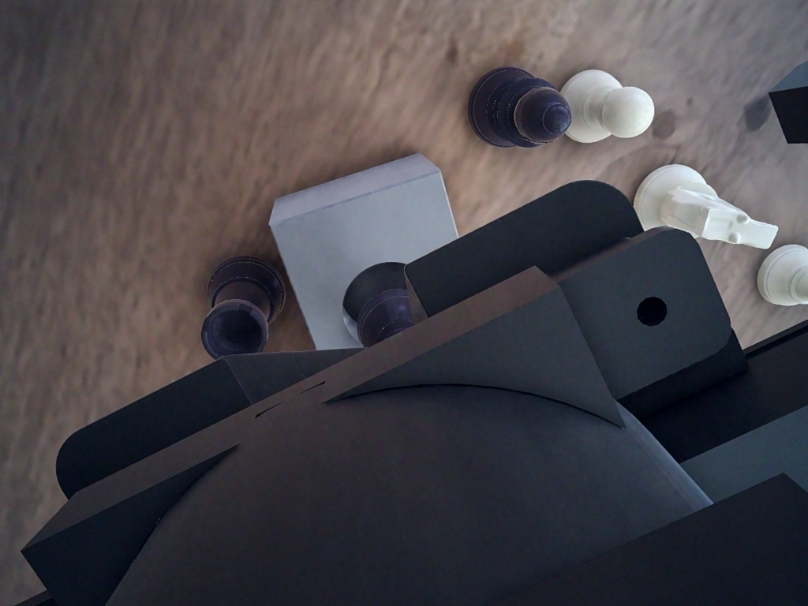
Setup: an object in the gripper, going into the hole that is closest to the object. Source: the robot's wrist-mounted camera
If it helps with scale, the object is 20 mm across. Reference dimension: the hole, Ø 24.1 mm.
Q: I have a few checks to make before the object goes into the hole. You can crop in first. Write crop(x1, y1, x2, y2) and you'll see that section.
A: crop(270, 220, 470, 420)
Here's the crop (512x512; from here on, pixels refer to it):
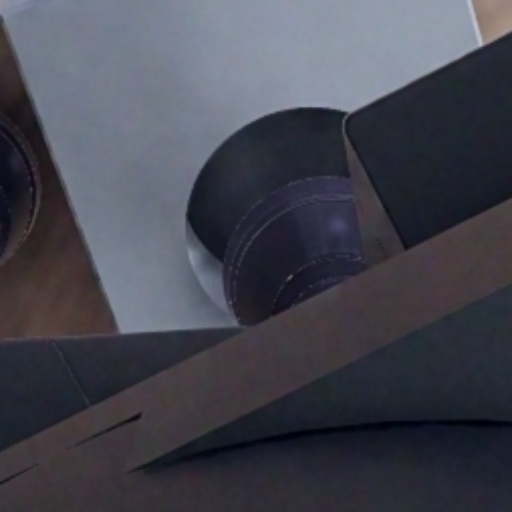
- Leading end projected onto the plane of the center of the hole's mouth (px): (321, 261)
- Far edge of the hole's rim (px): (343, 333)
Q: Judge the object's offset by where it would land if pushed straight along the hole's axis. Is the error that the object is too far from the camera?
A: Yes
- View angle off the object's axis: 24.8 degrees
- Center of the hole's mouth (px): (308, 225)
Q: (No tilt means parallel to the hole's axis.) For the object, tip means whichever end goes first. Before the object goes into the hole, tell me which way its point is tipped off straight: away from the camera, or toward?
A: Toward
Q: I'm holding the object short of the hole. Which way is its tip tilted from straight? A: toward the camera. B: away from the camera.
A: A
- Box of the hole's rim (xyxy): [185, 107, 428, 338]
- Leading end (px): (324, 272)
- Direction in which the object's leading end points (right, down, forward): [-0.13, -0.37, 0.92]
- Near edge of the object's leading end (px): (295, 181)
